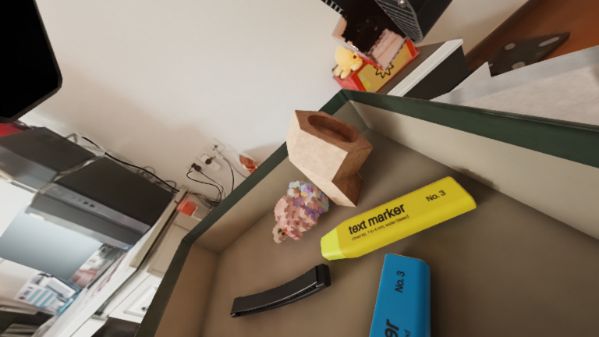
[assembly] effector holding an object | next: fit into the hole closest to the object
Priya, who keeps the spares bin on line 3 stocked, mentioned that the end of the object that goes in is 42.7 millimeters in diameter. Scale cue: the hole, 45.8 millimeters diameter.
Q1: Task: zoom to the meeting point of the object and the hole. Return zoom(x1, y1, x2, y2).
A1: zoom(250, 0, 440, 190)
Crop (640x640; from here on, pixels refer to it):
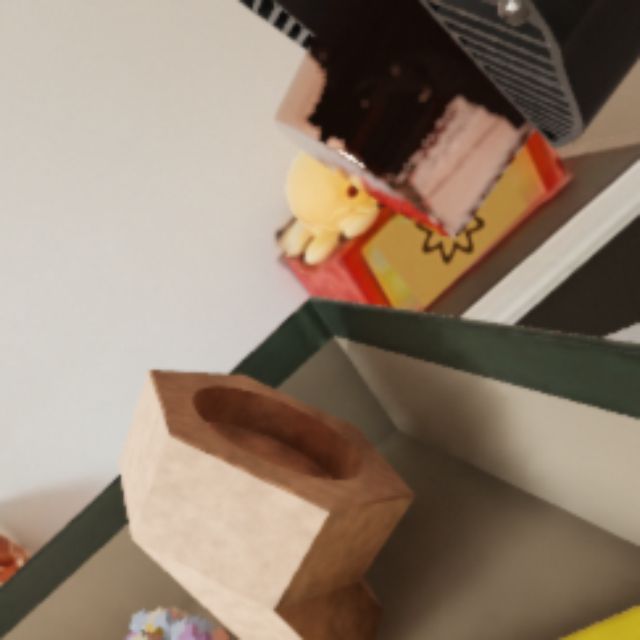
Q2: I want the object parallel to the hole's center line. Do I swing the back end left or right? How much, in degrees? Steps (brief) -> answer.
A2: Leading end at (363, 183)
20 mm back along its center line: (433, 66)
If it were straight, that would be at (419, 58)
The difference has a component of 15.9 px right
At about 5.61 px/mm, that's 15.9 / 5.61 = 2.8 mm
Its back end leans asin(2.8 / 20) = 8° that way, so its leading end points left
Answer: Left, 8°
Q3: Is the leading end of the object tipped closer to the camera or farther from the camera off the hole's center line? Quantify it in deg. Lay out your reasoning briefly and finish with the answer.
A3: If it were straight, the object would be seen about 91° from end-on
It's seen about 94° from end-on
Its back end leans 94 - 91 = 3° farther from the camera, so its leading end points closer to the camera
Answer: Closer, 3°
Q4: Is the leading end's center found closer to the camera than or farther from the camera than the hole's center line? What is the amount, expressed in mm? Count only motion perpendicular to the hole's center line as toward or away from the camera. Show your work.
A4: Leading end at (363, 183), hole at (278, 429)
Gap along the axis ≈ 53.2 mm
Pushed straight in, it lands at (255, 425)
Its miss has a component of 5.7 px closer to the camera
Scale that way ≈ 1.33 px/mm
Offset = 5.7 / 1.33 = 4.3 mm
Answer: Closer, 4.3 mm
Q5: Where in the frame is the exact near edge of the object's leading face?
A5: (366, 172)
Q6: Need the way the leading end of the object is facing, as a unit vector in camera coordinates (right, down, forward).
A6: [-0.46, 0.72, 0.52]
